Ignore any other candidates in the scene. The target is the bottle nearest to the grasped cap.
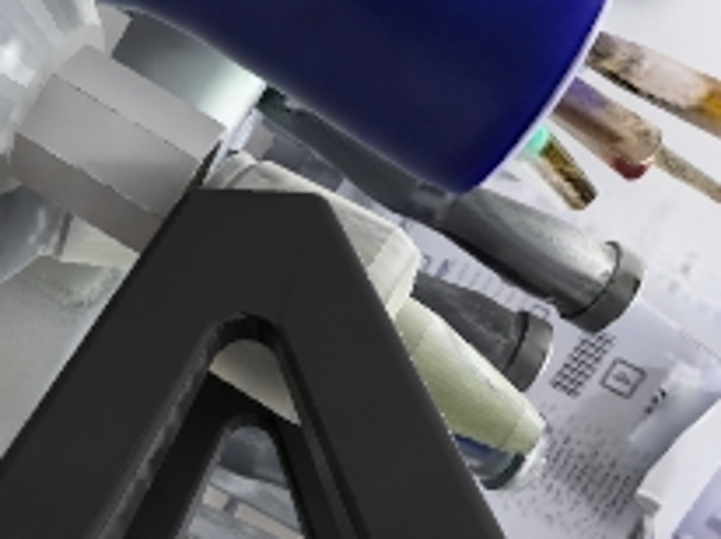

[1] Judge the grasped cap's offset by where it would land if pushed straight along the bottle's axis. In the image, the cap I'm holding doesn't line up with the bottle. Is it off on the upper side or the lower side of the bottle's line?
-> lower
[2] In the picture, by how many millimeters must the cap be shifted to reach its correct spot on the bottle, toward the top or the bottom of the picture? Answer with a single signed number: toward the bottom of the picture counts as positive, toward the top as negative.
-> -4.0 mm
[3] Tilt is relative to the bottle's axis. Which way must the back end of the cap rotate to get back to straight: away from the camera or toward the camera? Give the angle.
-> Away from the camera, 15°
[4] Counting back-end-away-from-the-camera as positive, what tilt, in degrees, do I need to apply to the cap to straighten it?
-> 15 degrees
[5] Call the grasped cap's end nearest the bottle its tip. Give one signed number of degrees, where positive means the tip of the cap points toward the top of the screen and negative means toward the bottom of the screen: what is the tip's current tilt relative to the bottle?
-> -2
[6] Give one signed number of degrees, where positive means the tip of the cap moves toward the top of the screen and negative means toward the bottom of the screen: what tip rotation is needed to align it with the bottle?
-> 2
